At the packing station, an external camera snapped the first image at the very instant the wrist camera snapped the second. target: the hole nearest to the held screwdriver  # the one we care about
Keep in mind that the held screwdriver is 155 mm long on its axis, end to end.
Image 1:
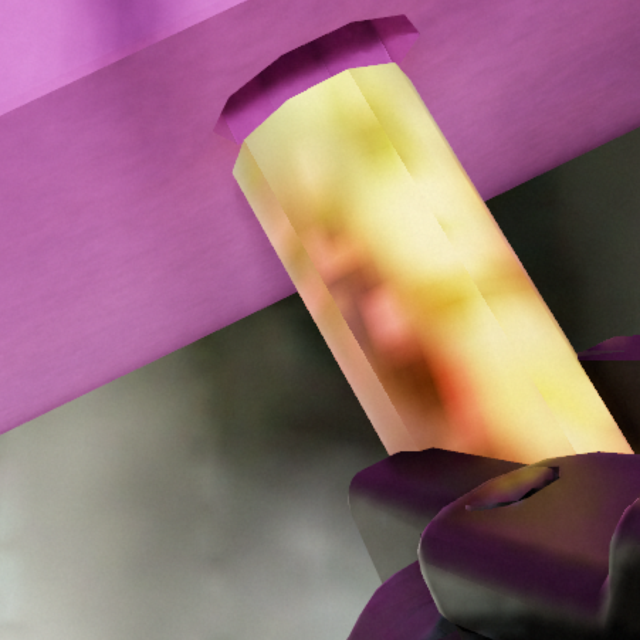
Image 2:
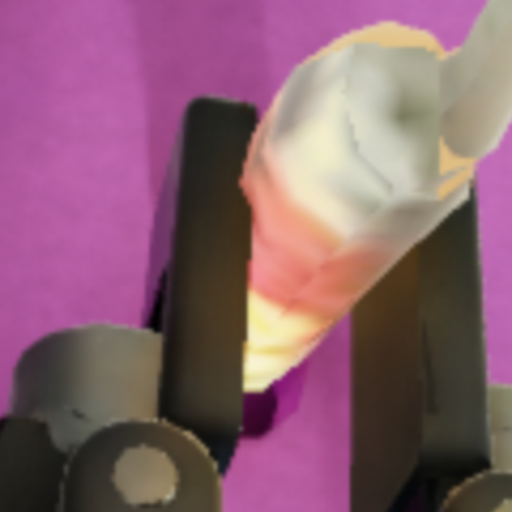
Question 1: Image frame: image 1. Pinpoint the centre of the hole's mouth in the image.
(316, 82)
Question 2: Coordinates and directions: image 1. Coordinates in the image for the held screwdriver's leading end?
(320, 123)
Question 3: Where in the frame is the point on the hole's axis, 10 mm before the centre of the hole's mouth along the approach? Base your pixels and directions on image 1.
(369, 183)
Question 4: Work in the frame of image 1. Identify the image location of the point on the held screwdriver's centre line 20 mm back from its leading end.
(430, 314)
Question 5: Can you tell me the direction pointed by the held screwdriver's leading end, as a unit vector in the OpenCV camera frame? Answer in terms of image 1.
[-0.47, -0.86, 0.21]
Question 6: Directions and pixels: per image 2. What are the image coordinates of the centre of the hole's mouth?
(230, 361)
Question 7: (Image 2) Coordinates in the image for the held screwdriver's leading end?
(237, 321)
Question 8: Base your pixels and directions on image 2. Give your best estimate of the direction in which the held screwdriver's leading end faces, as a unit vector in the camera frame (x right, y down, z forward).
[-0.16, 0.37, 0.91]
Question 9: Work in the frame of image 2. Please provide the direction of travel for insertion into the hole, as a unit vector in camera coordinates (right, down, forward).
[-0.20, 0.43, 0.88]
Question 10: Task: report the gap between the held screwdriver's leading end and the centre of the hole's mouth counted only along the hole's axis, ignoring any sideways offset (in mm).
2.0
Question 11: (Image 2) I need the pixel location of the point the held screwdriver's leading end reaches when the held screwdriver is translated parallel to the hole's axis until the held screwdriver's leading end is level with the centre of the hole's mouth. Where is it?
(233, 326)
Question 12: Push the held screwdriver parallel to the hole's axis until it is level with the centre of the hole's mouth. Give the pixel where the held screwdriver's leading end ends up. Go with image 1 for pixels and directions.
(310, 104)
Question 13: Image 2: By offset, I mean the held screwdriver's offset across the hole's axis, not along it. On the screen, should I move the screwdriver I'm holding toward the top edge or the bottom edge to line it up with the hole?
bottom
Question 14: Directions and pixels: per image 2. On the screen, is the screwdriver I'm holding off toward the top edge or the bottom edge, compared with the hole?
top
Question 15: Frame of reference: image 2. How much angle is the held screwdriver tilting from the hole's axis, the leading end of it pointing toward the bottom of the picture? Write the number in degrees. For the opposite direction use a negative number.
-3.7
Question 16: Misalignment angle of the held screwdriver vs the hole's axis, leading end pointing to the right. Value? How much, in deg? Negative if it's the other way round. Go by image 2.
1.8
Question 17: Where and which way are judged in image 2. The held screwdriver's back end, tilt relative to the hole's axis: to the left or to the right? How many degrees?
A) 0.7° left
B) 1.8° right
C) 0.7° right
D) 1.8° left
D
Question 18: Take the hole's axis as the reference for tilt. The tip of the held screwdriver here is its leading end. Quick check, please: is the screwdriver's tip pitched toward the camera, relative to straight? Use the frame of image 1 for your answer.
No
